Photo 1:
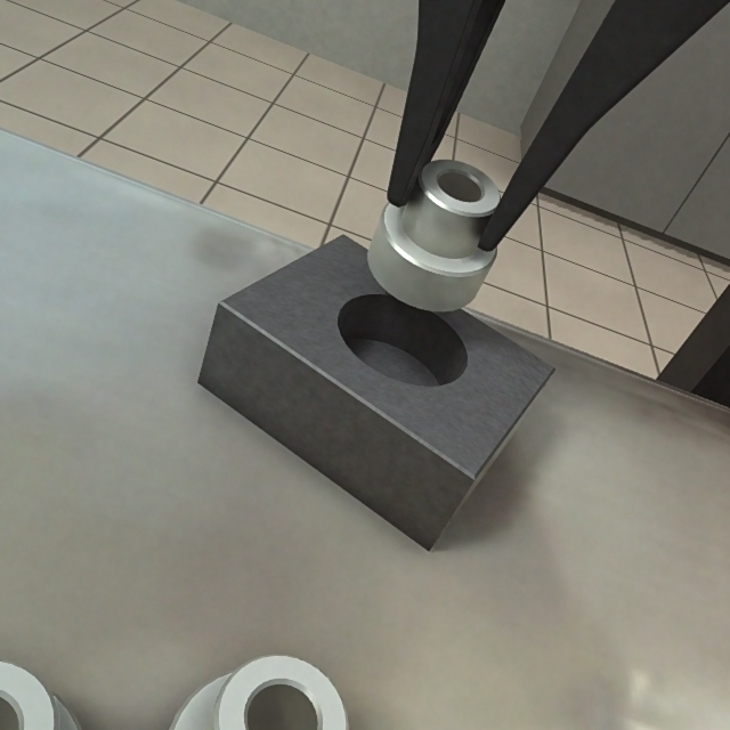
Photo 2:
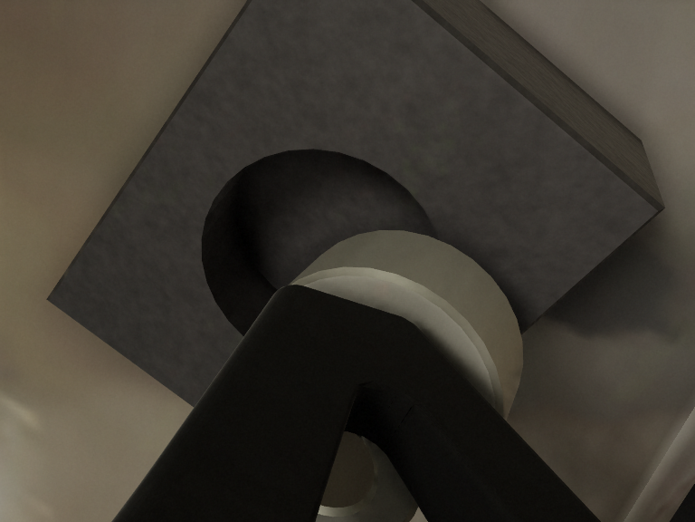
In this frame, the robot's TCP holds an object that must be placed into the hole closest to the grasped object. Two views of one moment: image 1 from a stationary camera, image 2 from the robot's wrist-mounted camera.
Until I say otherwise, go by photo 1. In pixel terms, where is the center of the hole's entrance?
[403, 337]
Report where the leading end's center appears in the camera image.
[424, 268]
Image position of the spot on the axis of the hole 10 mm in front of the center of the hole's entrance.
[418, 306]
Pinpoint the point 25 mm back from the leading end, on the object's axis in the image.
[459, 188]
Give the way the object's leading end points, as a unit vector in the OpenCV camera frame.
[-0.26, 0.62, 0.74]
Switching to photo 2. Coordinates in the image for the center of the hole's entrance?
[319, 268]
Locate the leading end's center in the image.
[402, 343]
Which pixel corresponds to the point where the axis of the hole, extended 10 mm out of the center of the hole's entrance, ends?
[301, 303]
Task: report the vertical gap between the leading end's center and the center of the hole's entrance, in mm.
12.6 mm
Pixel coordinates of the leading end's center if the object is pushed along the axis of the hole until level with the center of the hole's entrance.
[415, 294]
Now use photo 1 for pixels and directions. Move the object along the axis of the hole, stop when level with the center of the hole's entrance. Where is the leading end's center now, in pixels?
[406, 307]
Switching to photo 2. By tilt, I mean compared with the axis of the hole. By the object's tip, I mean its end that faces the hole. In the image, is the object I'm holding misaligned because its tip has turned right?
Yes
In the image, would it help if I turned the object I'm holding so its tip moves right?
No
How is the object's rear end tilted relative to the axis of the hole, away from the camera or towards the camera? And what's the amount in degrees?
towards, 1°
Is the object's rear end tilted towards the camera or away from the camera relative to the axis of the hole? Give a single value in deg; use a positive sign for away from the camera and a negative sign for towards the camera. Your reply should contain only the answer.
-1
